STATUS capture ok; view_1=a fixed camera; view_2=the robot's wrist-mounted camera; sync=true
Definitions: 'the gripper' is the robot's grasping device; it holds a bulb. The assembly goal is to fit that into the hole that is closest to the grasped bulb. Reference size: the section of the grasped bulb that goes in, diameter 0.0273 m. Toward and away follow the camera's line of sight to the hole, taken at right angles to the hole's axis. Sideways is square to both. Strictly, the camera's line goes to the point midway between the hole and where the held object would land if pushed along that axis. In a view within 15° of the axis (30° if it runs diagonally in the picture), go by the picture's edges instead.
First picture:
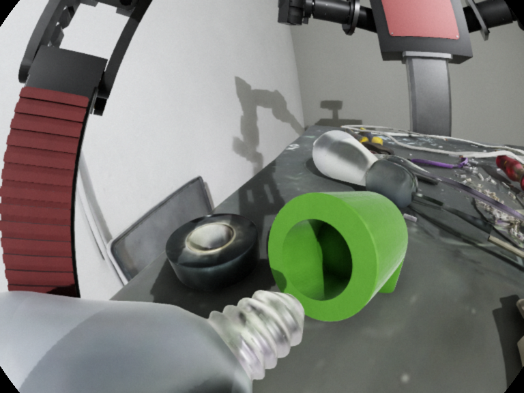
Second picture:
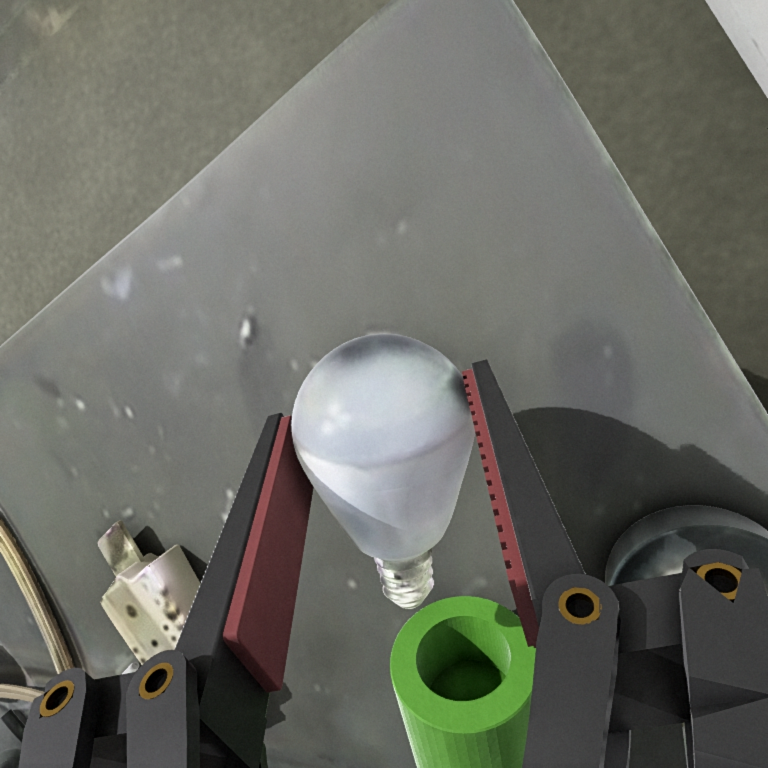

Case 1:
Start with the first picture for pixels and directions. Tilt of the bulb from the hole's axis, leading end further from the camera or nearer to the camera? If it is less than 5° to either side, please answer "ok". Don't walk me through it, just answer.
Nearer
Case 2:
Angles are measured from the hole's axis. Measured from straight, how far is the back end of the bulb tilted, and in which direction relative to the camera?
9°, away from the camera
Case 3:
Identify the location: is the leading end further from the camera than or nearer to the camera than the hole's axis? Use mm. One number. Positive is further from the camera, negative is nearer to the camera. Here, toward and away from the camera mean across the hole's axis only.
-9.5
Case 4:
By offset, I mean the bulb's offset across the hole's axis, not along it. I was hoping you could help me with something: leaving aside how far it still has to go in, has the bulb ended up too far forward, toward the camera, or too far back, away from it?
forward
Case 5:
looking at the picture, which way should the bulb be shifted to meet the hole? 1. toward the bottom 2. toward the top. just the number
2
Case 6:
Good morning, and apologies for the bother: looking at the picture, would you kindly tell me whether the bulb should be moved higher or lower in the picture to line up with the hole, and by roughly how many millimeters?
Higher, by 9.3 mm
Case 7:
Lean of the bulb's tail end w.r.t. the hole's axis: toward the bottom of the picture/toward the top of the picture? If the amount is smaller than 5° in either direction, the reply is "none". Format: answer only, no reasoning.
Down
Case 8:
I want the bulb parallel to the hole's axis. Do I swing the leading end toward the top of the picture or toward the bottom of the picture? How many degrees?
Down, 9°
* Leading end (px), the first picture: (295, 304)
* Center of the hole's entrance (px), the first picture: (313, 261)
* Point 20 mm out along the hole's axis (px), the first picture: (273, 277)
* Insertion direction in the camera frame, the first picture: [0.76, -0.03, 0.65]
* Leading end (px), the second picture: (411, 603)
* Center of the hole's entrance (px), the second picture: (462, 655)
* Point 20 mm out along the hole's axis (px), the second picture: (454, 614)
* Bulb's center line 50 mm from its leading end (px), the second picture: (387, 459)
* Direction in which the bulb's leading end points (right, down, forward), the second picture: [0.15, 0.96, 0.24]
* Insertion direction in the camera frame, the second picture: [0.19, 0.88, 0.44]
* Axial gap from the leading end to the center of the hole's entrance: 25.2 mm
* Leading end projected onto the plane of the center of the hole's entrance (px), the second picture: (423, 654)
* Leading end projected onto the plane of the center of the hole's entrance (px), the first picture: (344, 274)
